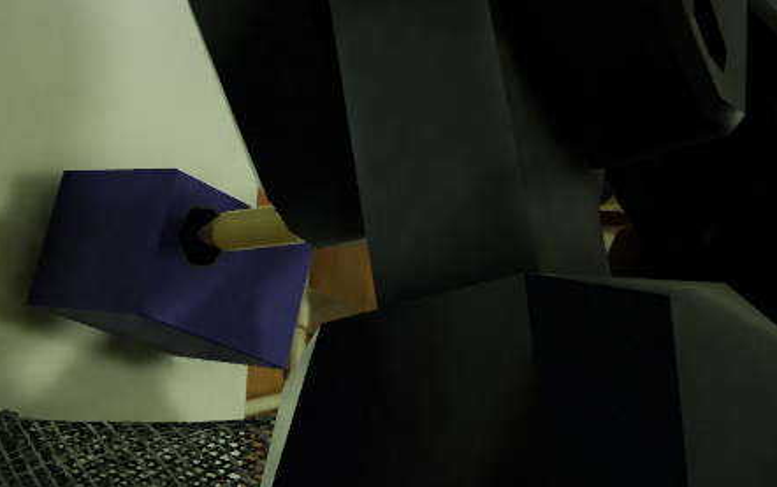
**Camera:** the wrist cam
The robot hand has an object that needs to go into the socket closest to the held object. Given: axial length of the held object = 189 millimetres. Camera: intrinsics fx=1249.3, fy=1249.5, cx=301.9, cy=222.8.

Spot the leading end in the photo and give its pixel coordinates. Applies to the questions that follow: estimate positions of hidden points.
(195,236)

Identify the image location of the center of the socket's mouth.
(202,236)

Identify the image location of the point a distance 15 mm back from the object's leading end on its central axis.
(239,230)

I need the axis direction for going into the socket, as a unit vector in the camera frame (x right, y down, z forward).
[-0.75, -0.01, 0.67]

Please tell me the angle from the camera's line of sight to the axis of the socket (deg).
43.7

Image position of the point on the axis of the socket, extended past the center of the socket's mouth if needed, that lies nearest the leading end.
(205,236)

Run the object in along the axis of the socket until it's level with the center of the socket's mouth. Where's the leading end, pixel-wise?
(192,236)

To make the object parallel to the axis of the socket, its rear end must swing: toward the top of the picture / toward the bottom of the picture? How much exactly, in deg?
5.4° down

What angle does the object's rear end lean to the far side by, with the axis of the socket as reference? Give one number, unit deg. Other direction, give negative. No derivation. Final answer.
-7.6

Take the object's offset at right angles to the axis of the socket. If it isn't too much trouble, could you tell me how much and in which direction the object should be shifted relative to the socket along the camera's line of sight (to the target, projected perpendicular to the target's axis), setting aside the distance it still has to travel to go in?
3 mm away from the camera

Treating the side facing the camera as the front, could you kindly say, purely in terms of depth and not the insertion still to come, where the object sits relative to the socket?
In front of it
